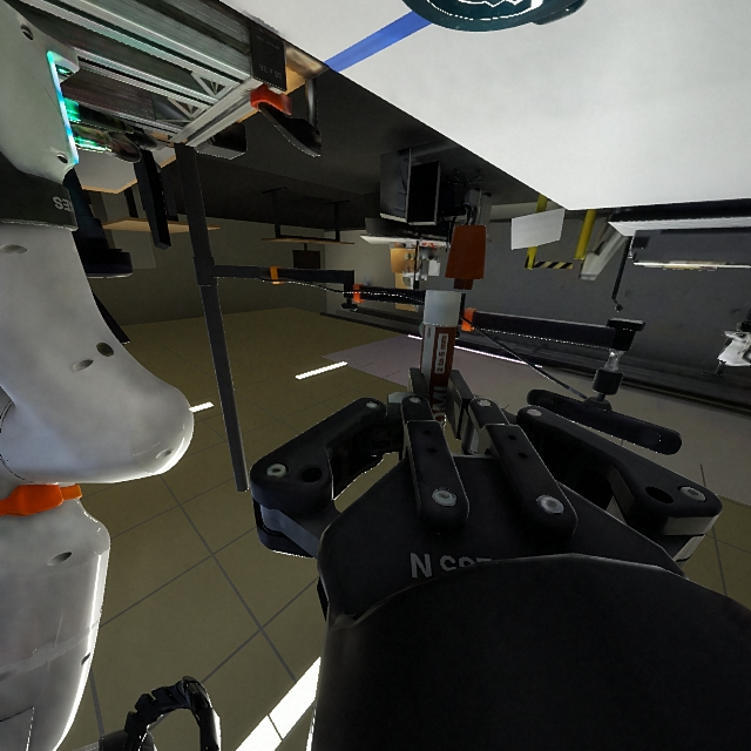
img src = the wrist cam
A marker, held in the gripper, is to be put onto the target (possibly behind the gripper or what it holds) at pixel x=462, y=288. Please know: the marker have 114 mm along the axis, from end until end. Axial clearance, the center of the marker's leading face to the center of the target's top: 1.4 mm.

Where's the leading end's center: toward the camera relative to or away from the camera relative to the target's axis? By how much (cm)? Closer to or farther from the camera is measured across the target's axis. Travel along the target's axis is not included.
Unclear from this view: somewhere between 0.5 cm toward and 2.2 cm away. A closer look or another angle would help.
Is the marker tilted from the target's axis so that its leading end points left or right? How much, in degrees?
0°
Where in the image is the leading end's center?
[443, 290]
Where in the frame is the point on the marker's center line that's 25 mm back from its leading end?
[438, 339]
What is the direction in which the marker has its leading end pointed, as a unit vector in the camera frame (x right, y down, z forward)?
[0.05, -0.96, -0.27]
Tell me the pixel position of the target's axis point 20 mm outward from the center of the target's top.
[457, 328]
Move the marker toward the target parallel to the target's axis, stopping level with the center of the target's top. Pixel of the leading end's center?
[444, 287]
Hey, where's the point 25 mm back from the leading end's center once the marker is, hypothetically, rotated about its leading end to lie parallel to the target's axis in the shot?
[438, 338]
